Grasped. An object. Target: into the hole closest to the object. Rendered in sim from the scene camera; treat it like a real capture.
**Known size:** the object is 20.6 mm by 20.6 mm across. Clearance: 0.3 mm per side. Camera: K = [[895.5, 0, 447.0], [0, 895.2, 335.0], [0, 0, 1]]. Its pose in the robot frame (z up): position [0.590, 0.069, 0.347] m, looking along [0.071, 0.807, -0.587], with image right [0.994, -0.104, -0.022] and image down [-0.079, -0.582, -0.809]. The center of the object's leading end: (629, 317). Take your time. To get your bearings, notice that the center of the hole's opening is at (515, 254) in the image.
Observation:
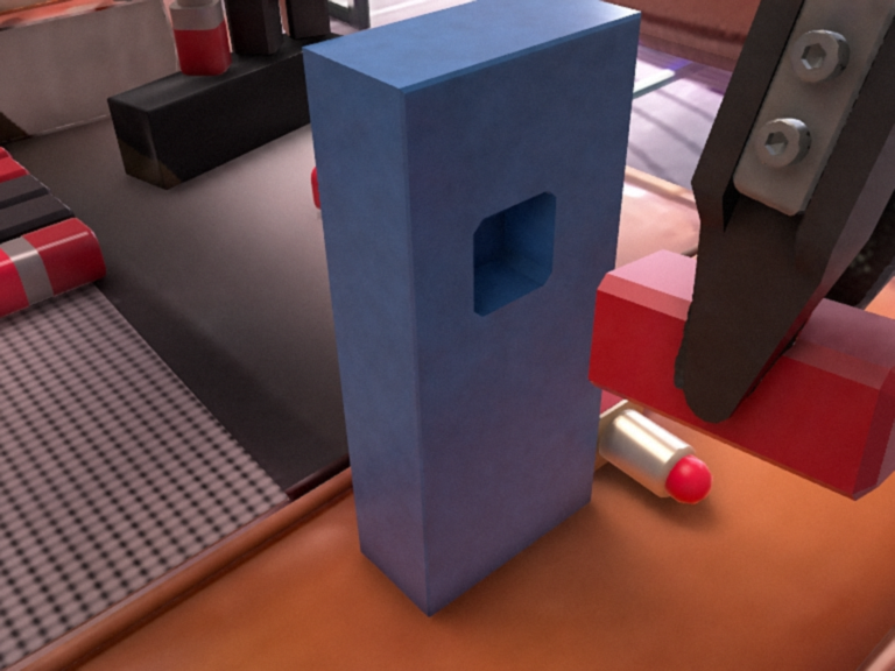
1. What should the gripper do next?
Tilt the object's tail end 7.3 degrees toward the bottom of the picture, pivoting on its leading end. Roll it 8.5 degrees anticlockwise, as seen from its tail end. Then guide it straight in.

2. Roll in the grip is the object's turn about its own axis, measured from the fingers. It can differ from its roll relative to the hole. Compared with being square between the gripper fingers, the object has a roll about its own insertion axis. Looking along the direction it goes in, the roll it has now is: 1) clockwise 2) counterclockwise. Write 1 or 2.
2

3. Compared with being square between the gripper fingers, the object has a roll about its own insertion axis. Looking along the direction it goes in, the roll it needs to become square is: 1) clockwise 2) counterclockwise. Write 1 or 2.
1

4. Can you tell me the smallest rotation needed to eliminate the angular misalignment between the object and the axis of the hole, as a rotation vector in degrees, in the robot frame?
[5, 3, -5]

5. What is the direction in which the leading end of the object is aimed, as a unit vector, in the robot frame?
[-0.63, 0.77, -0.10]

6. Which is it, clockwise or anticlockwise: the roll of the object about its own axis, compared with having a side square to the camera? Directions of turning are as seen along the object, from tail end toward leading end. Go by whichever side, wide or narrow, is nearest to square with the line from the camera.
anticlockwise
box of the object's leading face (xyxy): [586, 246, 670, 390]
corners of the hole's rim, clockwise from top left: (473, 223), (557, 186), (551, 281), (473, 321)
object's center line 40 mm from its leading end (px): (864, 404)
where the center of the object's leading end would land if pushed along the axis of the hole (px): (513, 254)
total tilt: 7.3 degrees
